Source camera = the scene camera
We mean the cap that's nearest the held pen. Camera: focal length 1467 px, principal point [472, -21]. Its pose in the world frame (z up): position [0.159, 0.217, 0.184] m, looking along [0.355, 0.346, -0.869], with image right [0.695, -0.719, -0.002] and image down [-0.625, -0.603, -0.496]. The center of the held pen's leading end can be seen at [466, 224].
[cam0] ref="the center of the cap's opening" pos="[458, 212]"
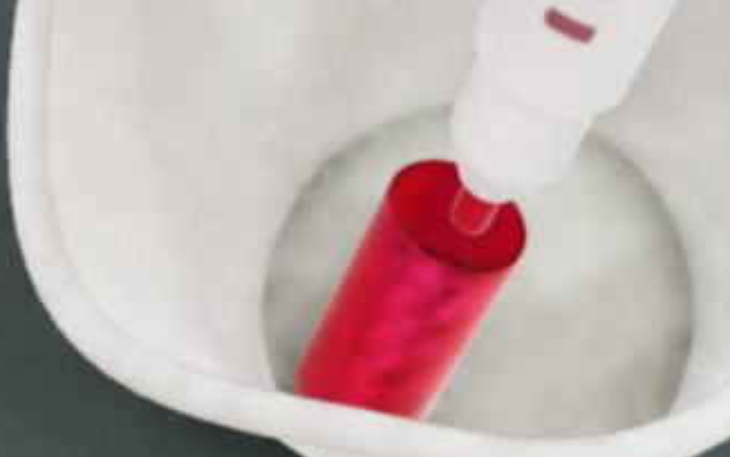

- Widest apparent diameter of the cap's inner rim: 131 px
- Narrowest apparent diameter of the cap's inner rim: 86 px
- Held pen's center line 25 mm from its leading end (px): [555, 48]
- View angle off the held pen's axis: 43.4 degrees
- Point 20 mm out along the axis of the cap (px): [535, 74]
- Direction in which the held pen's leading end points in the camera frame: [-0.32, 0.72, 0.61]
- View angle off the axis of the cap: 49.3 degrees
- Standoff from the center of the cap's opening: 4 mm
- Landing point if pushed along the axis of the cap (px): [450, 253]

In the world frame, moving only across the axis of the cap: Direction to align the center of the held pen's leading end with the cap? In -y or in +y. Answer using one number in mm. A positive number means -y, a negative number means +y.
-3

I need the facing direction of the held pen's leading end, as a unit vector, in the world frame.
[-0.45, 0.00, -0.89]

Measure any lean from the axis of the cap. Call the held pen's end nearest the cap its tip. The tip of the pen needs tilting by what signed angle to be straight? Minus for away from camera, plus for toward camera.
+5.6°

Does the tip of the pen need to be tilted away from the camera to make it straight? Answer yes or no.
no

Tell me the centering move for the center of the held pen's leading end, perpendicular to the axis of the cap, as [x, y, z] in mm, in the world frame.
[4.4, 3.1, -2.8]

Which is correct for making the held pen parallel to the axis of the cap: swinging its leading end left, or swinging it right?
Left

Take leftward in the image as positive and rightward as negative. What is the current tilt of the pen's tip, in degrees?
-1.7°

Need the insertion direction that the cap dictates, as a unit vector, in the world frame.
[-0.54, 0.00, -0.84]

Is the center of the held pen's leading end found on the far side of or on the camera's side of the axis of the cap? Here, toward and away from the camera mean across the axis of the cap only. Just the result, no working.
Camera's side
